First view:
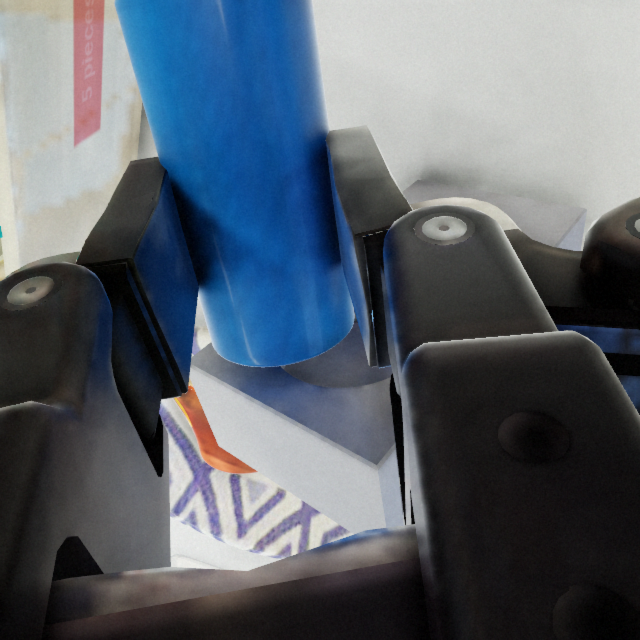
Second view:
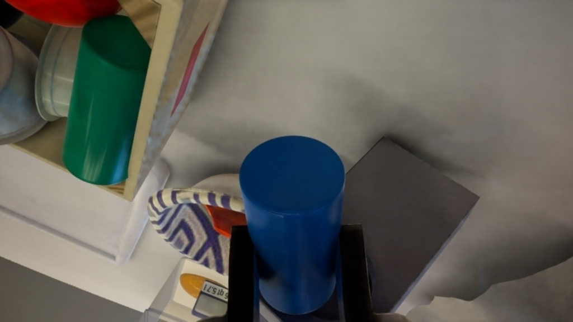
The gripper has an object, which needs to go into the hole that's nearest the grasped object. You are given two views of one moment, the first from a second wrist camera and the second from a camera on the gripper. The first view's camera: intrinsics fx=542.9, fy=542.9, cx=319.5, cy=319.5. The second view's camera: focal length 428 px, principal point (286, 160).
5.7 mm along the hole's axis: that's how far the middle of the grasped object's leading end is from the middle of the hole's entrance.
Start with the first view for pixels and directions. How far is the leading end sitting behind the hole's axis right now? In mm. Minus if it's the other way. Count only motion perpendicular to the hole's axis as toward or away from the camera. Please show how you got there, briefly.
The first view: leading end at (283, 327), hole at (349, 330)
The second view: leading end at (296, 277), hole at (331, 275)
Let g be the gap along the axis, d the offset away from the first view's camera, and s the offset to the right in the first view
s ≈ -13.3 mm
In the first view it looks 2.6 mm out along the axis: 0.78 g + 0.63 d + 0.05 s = 2.6
In the second view it looks -2.3 mm out along the axis: 0.34 g + 0.92 d + 0.18 s = -2.3
Solving: g = 5.8 mm, d = -2.1 mm
So: -2.1
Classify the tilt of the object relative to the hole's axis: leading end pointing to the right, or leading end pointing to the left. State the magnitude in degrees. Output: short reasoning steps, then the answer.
Leading end at (283, 327)
50 mm back along its center line: (226, 56)
If it were straight, that would be at (216, 64)
The difference has a component of 9.0 px to the right
At about 6.58 px/mm, that's 9.0 / 6.58 = 1.4 mm
Its tail end leans asin(1.4 / 50) = 2° that way, so its leading end points to the left
So: left, 2 degrees
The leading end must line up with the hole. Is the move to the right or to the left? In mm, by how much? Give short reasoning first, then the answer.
Leading end at (283, 327), hole at (349, 330)
Gap along the axis ≈ 5.7 mm
Pushed straight in, it lands at (289, 348)
Its miss has a component of 63.2 px to the left
Scale that way ≈ 4.76 px/mm
Offset = 63.2 / 4.76 = 13.3 mm
So: right, 13.3 mm
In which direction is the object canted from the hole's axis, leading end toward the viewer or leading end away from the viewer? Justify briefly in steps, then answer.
If it were straight, the object would be seen about 52° from end-on
It's seen about 61° from end-on
Its tail end leans 61 - 52 = 9° away from the viewer, so its leading end points toward the viewer
So: toward
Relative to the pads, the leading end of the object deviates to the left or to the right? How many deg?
right, 1 degree
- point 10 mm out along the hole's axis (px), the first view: (343, 291)
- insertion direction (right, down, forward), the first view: [0.16, 0.78, 0.61]
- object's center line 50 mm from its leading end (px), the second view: (292, 193)
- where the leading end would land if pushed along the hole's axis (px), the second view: (297, 282)
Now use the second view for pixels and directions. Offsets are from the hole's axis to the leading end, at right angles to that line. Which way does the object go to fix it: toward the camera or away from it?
Away from the camera, 3.0 mm.
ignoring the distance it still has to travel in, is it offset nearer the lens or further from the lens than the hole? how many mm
nearer the lens, 3.0 mm
